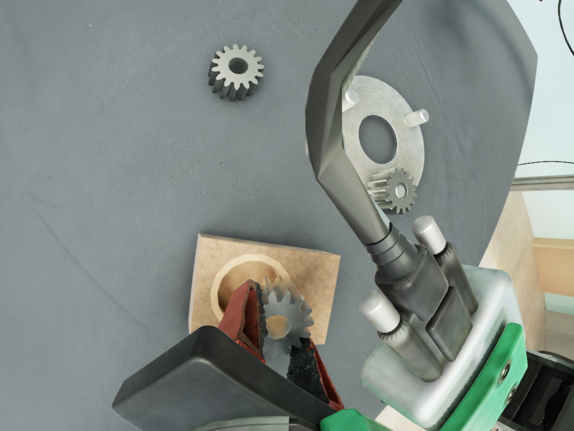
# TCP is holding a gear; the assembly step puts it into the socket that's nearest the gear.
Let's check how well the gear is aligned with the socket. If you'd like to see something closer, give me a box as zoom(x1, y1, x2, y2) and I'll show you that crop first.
zoom(200, 200, 340, 340)
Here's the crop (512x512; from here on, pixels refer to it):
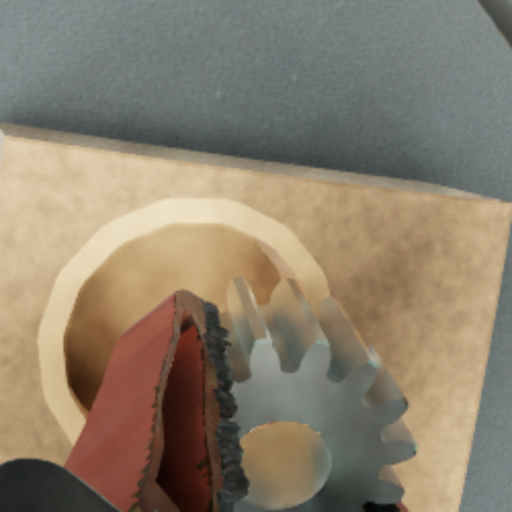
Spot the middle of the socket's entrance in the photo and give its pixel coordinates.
(193, 349)
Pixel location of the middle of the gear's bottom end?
(253, 389)
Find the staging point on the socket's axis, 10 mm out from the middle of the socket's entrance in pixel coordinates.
(207, 365)
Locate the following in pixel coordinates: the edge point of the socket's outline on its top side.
(190, 221)
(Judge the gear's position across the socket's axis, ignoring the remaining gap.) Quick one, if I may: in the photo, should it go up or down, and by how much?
Up, 3 mm
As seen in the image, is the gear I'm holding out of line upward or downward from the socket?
downward
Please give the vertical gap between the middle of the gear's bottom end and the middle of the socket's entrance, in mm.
16 mm
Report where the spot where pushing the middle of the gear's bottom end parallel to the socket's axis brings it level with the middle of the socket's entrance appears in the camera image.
(226, 362)
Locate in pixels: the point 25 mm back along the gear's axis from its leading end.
(279, 465)
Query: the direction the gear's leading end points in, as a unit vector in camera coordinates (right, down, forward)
[-0.21, -0.15, 0.97]
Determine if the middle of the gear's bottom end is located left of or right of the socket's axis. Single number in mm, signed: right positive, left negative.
6
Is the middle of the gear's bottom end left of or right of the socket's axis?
Right
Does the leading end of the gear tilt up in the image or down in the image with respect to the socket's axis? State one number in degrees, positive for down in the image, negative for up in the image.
-9
